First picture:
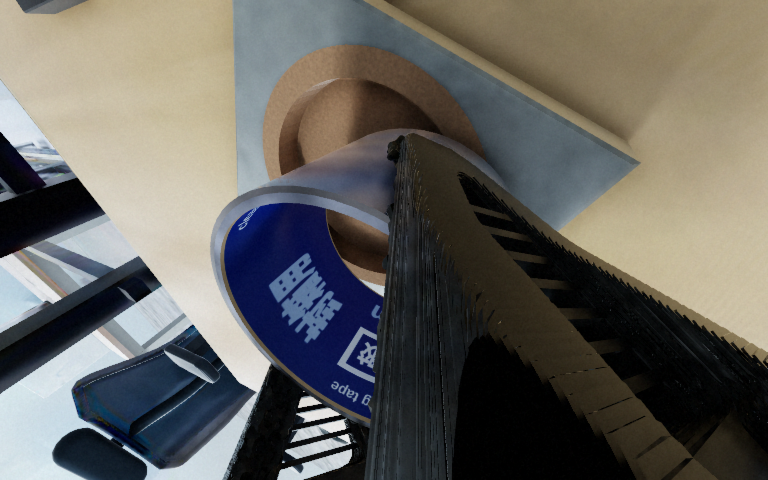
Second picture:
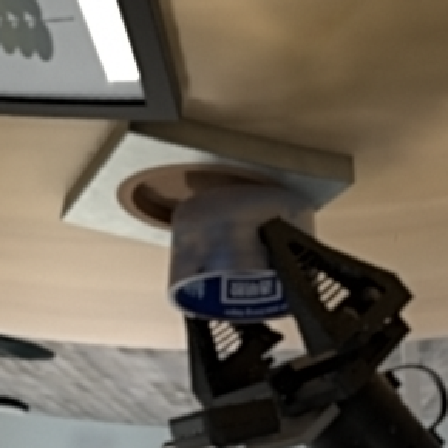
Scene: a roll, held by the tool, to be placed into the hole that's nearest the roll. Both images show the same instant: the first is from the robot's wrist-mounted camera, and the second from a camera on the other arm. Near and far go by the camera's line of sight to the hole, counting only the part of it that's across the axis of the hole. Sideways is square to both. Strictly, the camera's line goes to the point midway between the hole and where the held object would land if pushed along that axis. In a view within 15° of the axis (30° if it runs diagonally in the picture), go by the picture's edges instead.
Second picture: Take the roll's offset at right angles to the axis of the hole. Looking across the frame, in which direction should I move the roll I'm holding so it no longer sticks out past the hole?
To the left.
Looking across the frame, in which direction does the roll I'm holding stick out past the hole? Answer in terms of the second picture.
To the right.
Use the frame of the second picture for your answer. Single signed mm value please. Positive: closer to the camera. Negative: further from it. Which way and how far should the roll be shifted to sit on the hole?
12.0
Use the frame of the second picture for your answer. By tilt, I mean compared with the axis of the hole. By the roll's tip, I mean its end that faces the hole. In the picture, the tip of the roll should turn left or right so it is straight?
right
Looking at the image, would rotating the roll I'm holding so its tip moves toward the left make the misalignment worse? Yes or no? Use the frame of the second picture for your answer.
Yes
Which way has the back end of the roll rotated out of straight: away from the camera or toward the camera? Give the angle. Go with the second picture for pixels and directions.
Toward the camera, 4°
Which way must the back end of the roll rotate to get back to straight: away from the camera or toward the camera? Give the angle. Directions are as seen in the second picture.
Away from the camera, 4°
